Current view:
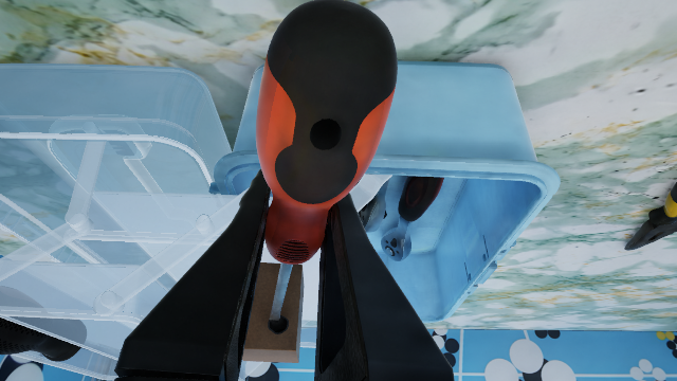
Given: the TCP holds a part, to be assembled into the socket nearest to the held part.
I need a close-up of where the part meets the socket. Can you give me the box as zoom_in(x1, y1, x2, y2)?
zoom_in(220, 260, 330, 370)
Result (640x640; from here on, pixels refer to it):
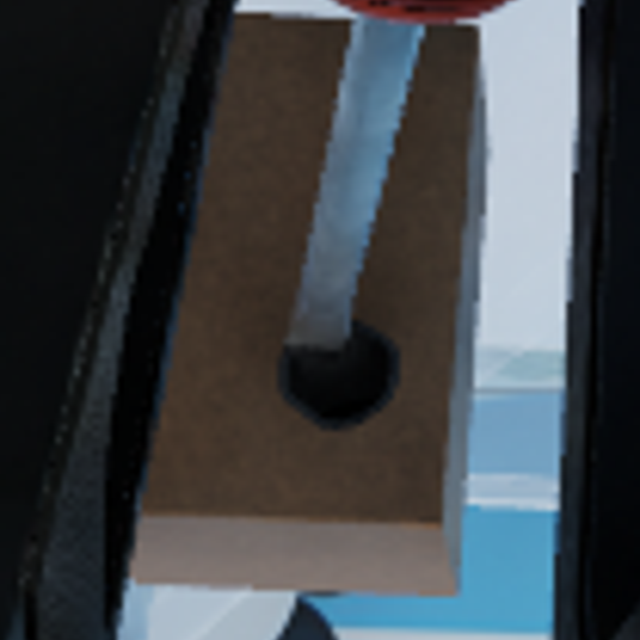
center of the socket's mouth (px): (339, 370)
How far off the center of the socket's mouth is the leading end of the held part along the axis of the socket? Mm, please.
Unclear from nearly end-on: about 0 to 19 mm. A side view would help.
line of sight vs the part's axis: 17°
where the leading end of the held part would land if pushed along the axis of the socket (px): (313, 362)
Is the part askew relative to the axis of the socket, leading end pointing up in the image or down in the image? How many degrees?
4° down
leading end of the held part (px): (311, 356)
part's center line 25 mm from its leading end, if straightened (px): (287, 290)
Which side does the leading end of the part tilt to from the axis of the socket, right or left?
left
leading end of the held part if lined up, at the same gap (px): (337, 363)
